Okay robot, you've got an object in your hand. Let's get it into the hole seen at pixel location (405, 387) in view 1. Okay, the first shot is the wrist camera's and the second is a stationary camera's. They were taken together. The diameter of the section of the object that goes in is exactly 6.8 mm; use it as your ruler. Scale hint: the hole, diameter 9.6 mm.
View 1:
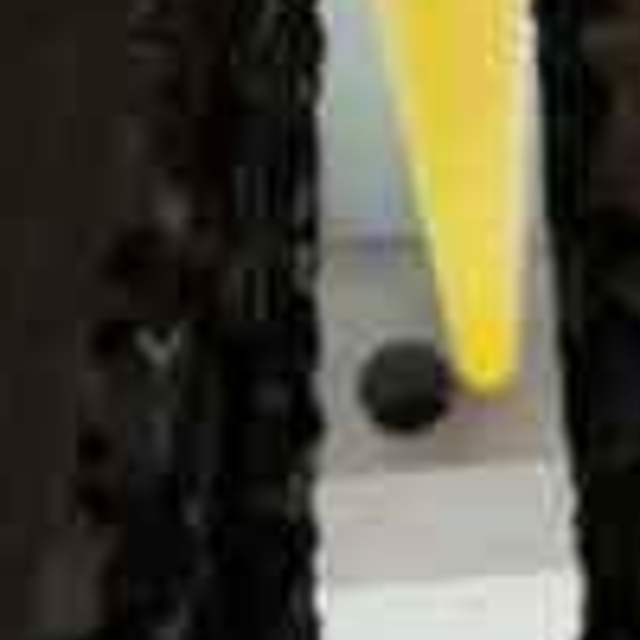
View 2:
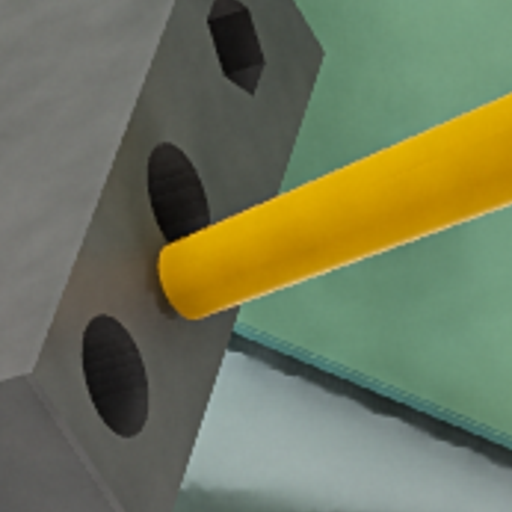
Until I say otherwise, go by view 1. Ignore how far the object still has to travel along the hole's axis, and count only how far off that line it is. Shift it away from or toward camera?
Toward
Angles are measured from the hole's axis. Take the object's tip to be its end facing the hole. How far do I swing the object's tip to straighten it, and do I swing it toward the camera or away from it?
6°, toward the camera
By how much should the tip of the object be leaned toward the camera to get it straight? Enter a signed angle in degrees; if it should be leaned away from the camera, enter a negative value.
6°
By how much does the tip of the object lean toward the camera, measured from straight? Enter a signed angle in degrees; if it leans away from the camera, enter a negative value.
-6°
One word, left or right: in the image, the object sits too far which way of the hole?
right
